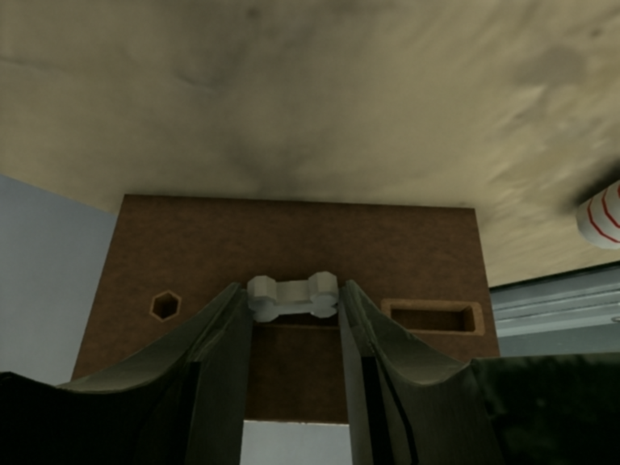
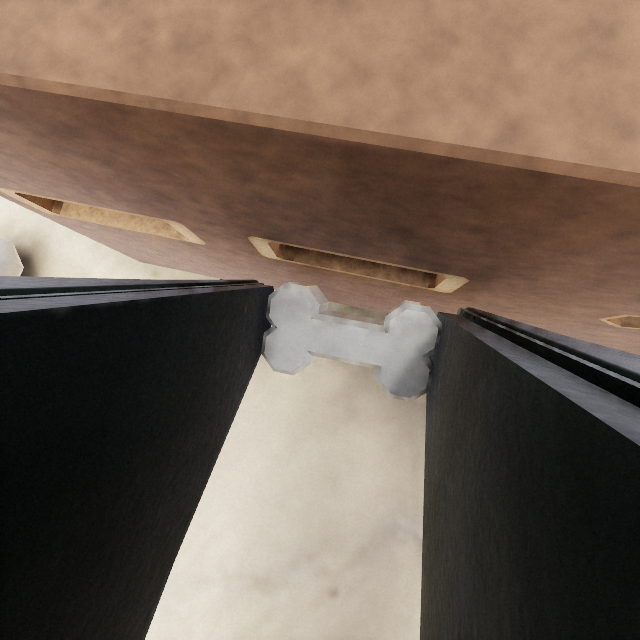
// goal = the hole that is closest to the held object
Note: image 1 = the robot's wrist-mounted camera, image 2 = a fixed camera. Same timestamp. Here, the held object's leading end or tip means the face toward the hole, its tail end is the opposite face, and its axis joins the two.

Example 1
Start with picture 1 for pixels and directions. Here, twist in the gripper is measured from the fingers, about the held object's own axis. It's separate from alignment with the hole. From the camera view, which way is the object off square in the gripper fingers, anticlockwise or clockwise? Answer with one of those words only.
anticlockwise

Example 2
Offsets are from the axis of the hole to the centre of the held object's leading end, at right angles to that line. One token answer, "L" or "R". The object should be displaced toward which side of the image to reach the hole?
R

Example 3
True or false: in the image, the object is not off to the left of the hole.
False

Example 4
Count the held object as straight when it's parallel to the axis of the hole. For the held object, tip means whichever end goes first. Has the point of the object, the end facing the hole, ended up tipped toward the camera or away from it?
Toward the camera

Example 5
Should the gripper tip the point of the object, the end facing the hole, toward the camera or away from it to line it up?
Away from it

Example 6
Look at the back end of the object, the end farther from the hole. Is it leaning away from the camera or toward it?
Away

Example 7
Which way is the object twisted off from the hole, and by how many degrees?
Counterclockwise, 6°

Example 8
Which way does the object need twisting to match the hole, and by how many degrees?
Clockwise, 6°
